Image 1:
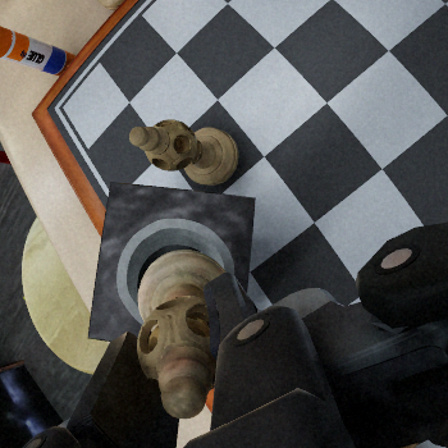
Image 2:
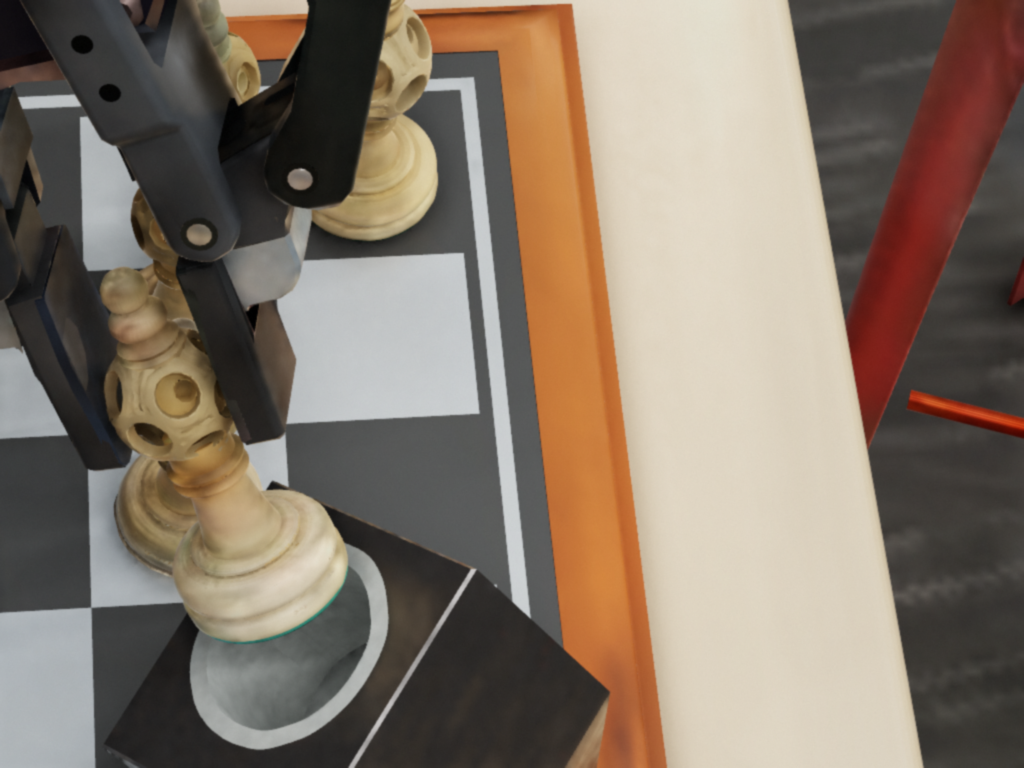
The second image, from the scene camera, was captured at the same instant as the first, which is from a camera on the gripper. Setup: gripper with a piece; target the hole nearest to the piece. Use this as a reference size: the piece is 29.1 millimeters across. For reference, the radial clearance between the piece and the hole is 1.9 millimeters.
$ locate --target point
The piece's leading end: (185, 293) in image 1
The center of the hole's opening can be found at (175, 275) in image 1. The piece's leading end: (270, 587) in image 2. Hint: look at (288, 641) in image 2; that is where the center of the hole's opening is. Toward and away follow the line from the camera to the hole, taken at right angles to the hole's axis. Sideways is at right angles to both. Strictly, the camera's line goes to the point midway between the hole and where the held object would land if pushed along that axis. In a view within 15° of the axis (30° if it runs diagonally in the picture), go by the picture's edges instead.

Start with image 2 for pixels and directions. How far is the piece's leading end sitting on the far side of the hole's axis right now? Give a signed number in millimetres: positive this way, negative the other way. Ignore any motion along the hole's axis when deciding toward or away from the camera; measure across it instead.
5
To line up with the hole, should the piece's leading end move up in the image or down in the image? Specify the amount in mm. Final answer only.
5 mm down
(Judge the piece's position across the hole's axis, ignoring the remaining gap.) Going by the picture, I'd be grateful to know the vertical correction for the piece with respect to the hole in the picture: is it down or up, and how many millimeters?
Down, 5 mm
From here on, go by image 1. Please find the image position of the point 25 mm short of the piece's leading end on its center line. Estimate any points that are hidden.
(184, 320)
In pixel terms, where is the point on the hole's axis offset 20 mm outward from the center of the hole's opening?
(173, 267)
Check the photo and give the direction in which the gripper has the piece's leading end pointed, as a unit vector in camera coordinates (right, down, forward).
[-0.01, -0.20, 0.98]
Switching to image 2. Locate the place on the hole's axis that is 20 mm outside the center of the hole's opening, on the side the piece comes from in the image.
(223, 588)
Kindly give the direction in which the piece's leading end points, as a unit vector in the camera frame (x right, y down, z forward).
[0.30, 0.76, 0.57]
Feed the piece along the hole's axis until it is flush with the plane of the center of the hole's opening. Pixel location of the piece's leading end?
(291, 604)
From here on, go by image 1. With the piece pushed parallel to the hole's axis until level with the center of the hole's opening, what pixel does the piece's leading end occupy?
(185, 294)
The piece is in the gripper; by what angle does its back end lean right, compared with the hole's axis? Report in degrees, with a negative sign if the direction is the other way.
0
